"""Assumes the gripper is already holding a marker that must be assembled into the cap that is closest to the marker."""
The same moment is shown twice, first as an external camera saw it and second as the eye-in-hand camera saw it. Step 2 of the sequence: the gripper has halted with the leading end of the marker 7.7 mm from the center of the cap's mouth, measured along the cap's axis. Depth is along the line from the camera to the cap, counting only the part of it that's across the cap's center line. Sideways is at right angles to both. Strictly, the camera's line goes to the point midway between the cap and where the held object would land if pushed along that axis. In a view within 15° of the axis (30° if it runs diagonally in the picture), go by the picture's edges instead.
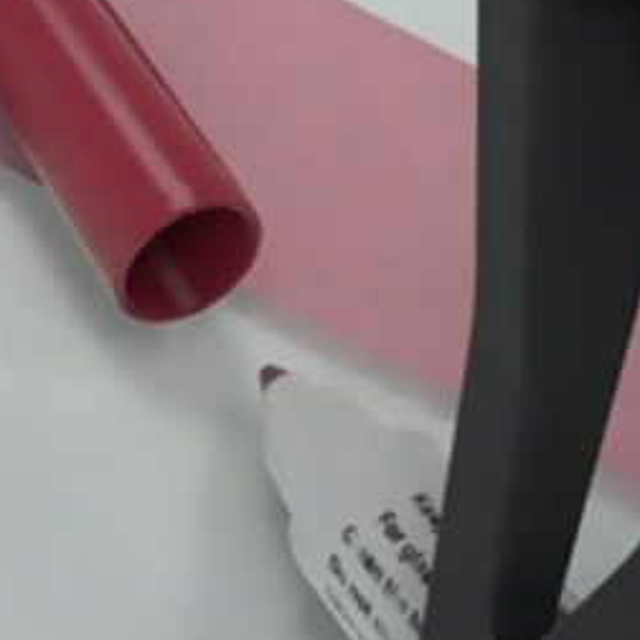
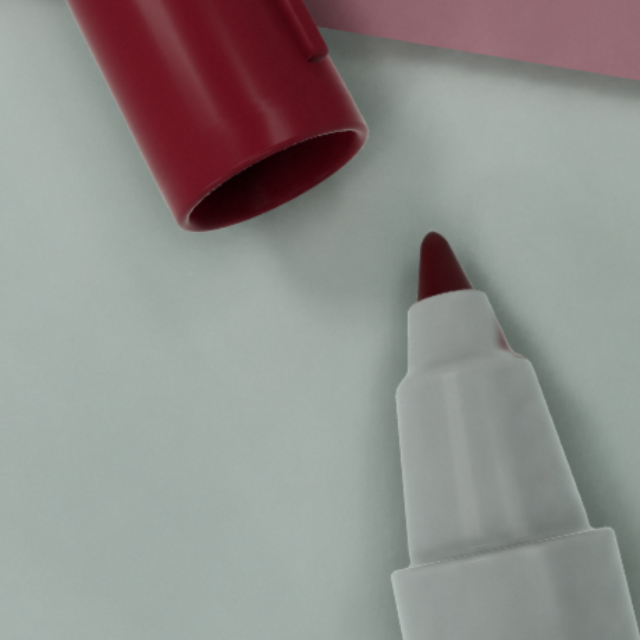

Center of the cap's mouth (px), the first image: (191,263)
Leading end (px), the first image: (263,367)
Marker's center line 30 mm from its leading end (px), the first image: (400,540)
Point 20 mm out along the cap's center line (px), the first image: (294,416)
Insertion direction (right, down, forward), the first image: [-0.45, -0.64, 0.62]
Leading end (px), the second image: (430,228)
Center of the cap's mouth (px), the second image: (276,182)
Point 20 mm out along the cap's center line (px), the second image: (403,424)
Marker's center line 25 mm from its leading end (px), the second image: (500,548)
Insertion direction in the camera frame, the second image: [-0.46, -0.89, 0.01]
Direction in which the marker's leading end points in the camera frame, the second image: [-0.20, -0.96, 0.20]
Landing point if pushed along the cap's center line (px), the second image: (384,141)
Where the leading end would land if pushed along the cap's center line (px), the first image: (226,312)
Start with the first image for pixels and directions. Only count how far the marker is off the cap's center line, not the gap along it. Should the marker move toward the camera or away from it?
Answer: toward
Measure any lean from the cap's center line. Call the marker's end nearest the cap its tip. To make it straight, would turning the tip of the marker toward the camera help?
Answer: Yes
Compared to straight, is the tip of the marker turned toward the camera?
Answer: No
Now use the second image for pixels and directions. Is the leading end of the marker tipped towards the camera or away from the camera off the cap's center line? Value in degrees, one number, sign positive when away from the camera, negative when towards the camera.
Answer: 12
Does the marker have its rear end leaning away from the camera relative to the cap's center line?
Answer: No
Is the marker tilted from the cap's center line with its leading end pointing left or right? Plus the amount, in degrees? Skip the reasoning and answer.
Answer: Right, 15°
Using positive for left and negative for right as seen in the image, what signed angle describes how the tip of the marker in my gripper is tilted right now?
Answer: -15°
